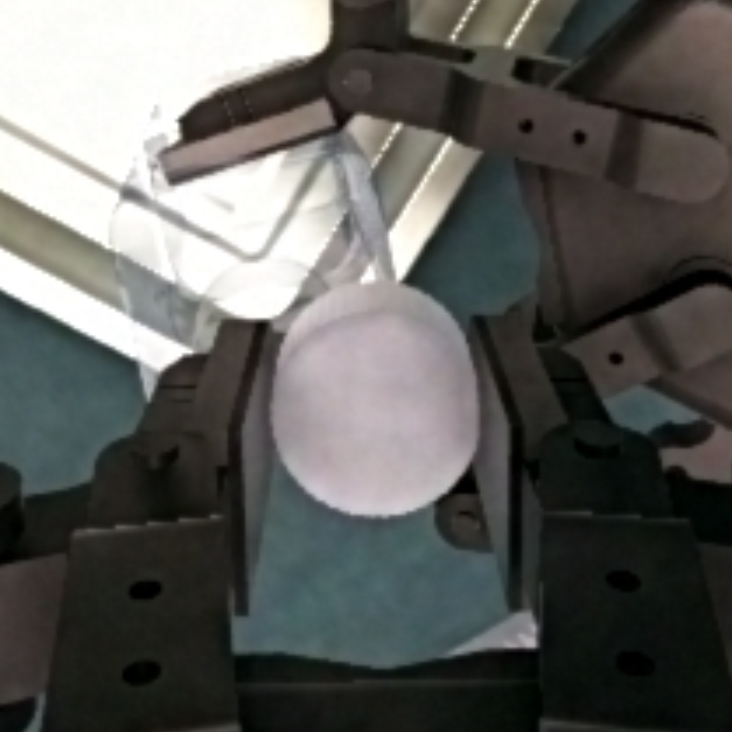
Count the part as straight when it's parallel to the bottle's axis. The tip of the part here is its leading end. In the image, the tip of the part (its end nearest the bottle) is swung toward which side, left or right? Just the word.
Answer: right
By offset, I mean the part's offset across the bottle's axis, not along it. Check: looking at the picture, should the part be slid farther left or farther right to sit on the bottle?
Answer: Farther left
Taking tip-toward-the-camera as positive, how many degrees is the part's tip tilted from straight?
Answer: -4 degrees
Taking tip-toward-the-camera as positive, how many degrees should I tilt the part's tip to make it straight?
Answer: 4 degrees
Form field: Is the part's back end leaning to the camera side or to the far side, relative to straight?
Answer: The back end leans 4° to the camera side.
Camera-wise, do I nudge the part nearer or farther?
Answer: nearer
